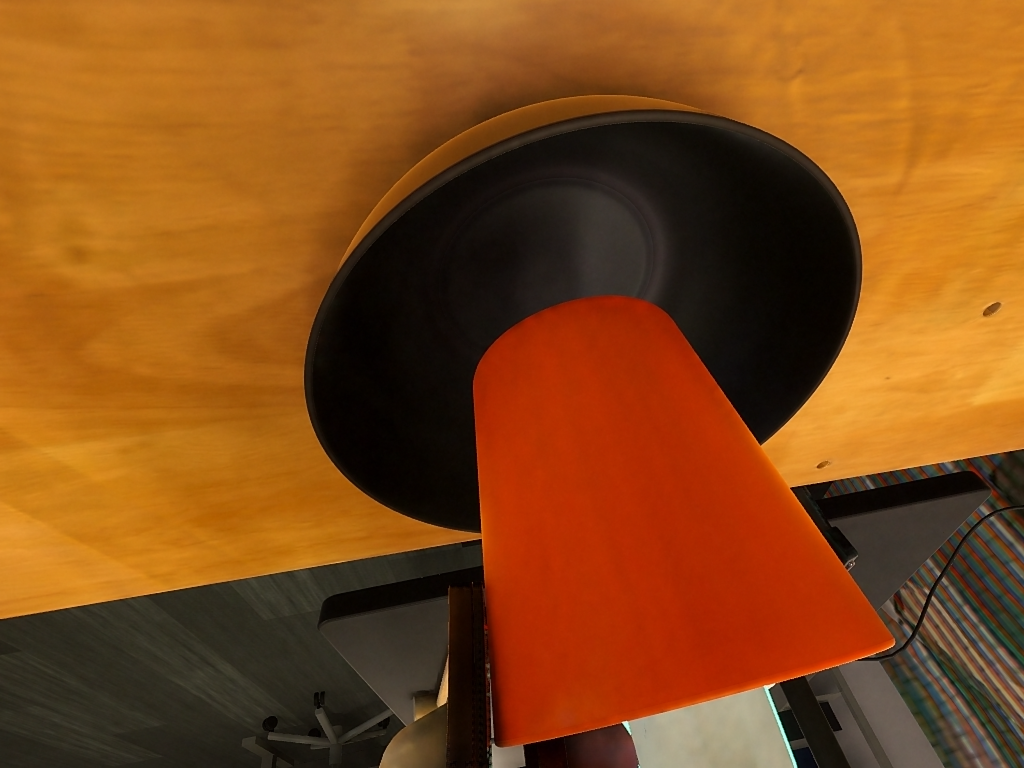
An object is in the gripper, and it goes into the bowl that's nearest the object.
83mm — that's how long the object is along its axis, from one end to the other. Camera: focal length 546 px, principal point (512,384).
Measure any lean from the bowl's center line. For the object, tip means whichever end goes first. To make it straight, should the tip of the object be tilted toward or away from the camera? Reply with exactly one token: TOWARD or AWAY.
AWAY
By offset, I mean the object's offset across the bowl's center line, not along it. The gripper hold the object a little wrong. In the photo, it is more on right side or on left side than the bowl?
Left side
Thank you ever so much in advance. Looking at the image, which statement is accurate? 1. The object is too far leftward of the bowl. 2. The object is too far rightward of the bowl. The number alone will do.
1
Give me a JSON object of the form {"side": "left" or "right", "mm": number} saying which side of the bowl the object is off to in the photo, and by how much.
{"side": "left", "mm": 1}
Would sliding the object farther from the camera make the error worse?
No
